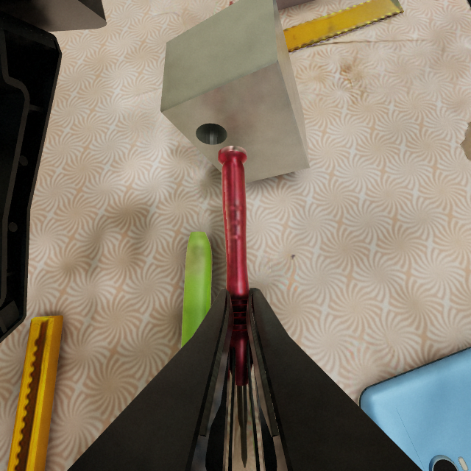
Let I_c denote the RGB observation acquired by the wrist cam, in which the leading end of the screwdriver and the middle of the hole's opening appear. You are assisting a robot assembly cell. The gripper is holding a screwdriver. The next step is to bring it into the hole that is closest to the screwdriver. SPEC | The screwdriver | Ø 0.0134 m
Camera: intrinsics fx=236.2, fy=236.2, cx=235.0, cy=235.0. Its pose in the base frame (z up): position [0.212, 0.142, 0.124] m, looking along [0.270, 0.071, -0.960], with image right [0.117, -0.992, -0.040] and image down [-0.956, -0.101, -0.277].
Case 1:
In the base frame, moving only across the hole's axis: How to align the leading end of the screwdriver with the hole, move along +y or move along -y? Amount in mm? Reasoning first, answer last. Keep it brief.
Move right ≈ -9.6 mm, along [0.13, -0.99, -0.10]
Move to the far side ≈ -1.6 mm, along [-0.01, 0.10, -1.00]
y: -9.6 × -0.99 + -1.6 × 0.1 = 9.3 mm
Answer: 9.3 mm +y
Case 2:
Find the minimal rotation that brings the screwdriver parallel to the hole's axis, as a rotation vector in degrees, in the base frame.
[0, 3, -1]
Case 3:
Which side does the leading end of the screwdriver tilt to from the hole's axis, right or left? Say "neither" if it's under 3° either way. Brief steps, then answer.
Leading end at (232, 152)
50 mm back along its center line: (236, 260)
If it were straight, that would be at (233, 259)
The difference has a component of 3.2 px right
At about 2.44 px/mm, that's 3.2 / 2.44 = 1.3 mm
Its back end leans asin(1.3 / 50) = 1° that way, so its leading end points left
Answer: neither
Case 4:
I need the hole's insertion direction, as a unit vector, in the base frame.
[0.99, 0.13, 0.00]
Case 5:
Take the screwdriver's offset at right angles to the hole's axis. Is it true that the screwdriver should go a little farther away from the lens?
No
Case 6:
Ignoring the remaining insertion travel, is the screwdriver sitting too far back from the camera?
Yes.
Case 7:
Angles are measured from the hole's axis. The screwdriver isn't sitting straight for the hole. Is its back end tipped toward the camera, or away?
Away
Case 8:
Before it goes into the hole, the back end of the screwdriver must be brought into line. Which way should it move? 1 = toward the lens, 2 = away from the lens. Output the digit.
1
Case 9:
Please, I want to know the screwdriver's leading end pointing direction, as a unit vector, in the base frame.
[0.99, 0.15, 0.05]
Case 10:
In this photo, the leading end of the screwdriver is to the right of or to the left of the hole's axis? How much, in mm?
9.6 mm right
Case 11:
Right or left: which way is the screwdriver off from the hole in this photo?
It's off to the right.
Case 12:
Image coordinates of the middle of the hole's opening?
(211, 134)
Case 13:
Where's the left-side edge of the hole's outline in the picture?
(195, 134)
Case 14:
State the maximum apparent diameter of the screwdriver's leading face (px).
29
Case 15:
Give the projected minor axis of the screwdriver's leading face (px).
17
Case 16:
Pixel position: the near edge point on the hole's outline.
(210, 123)
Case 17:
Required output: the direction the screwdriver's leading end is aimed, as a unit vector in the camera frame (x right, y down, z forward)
[-0.04, -0.97, 0.23]
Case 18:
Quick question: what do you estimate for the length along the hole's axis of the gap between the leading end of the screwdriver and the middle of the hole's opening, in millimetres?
8.1
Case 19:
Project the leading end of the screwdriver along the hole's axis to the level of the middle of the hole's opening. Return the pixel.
(232, 137)
